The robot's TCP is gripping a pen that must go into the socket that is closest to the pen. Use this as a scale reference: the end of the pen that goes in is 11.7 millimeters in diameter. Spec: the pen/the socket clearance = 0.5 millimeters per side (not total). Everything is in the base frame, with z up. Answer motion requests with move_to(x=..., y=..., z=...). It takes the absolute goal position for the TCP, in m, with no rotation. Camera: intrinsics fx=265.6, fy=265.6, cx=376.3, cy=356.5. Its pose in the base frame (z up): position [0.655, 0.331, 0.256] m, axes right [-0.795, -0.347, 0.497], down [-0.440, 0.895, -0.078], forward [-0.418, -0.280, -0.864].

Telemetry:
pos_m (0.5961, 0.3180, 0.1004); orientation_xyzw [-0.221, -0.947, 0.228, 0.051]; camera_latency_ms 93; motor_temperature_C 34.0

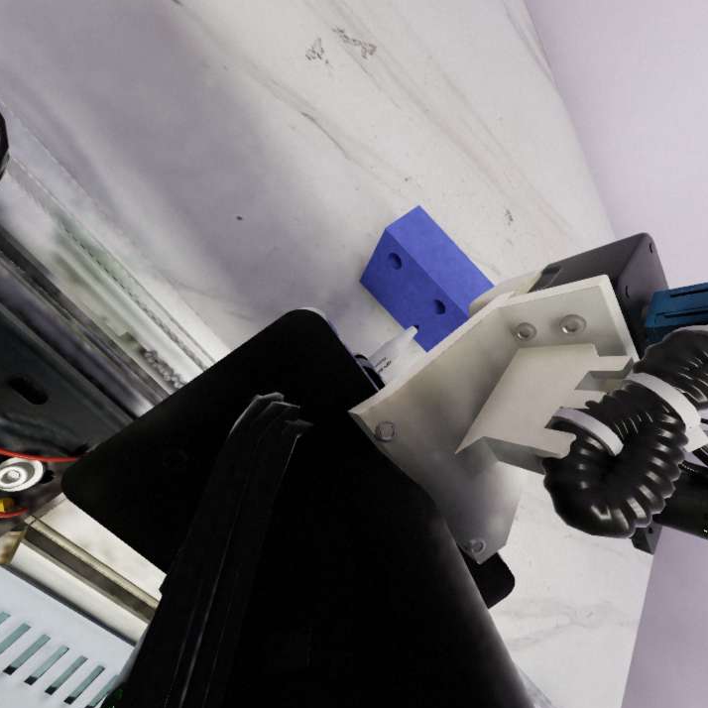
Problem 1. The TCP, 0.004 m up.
move_to(x=0.5961, y=0.3180, z=0.1044)
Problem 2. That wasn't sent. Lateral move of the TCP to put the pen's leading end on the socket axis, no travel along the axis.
move_to(x=0.5964, y=0.3179, z=0.1025)
